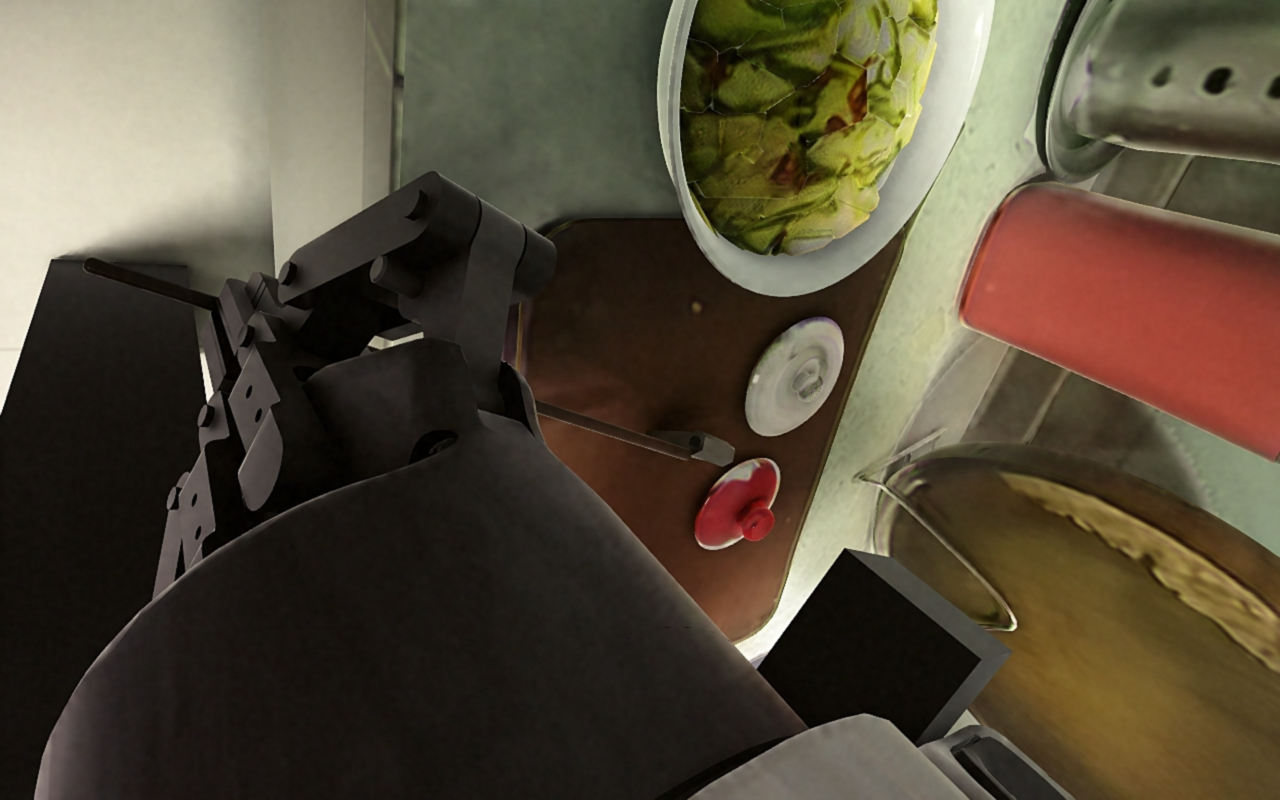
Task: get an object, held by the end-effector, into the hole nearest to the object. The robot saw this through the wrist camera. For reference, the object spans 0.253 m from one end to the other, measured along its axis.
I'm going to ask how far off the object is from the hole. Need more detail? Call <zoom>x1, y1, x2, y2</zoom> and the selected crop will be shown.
<zoom>640, 390, 740, 490</zoom>
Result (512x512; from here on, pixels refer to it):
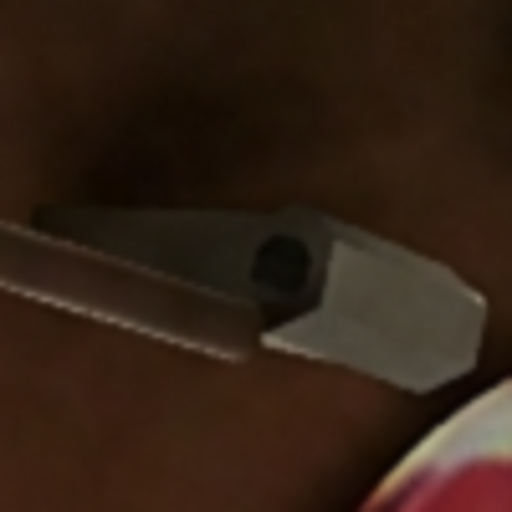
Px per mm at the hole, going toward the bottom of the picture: 9.4
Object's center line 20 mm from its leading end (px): (139, 298)
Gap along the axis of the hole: 0.16 cm
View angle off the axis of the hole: 38.4°
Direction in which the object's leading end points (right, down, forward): [0.62, 0.24, 0.75]
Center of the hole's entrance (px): (280, 268)
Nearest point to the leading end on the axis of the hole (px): (271, 264)

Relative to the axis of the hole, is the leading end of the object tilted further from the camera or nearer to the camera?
Further

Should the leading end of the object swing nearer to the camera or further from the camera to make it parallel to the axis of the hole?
Nearer
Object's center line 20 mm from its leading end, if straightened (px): (134, 290)
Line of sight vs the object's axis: 35.7°

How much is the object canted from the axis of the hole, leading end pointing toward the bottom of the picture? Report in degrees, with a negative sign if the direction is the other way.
-1.7

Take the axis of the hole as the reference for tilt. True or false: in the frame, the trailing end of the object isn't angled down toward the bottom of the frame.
False
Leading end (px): (250, 334)
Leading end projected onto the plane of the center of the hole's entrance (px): (259, 337)
